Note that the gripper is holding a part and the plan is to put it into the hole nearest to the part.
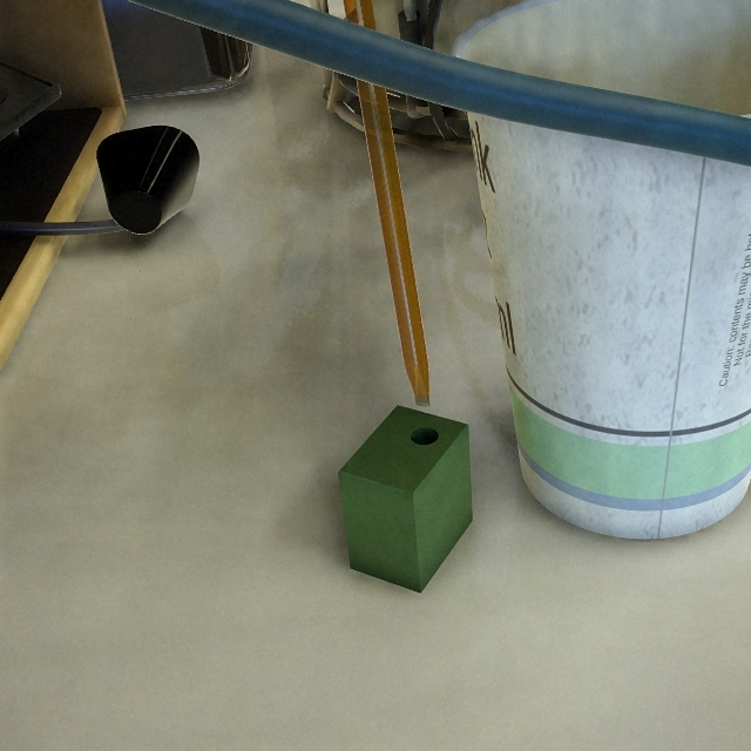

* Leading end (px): (422, 404)
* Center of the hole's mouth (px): (424, 436)
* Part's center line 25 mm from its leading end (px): (407, 307)
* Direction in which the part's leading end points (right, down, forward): [0.16, 0.87, 0.46]
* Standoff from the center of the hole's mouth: 9.9 mm
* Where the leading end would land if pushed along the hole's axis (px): (425, 438)
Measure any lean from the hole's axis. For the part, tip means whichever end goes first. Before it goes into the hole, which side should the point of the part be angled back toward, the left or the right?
It should be angled back toward the left.
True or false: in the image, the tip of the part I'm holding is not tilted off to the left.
True
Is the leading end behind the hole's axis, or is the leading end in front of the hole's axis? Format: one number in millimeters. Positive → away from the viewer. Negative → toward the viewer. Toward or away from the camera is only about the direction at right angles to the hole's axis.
-0.7
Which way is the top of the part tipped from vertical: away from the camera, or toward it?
away
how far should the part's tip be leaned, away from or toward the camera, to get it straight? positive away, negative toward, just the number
+7°
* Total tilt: 8 deg
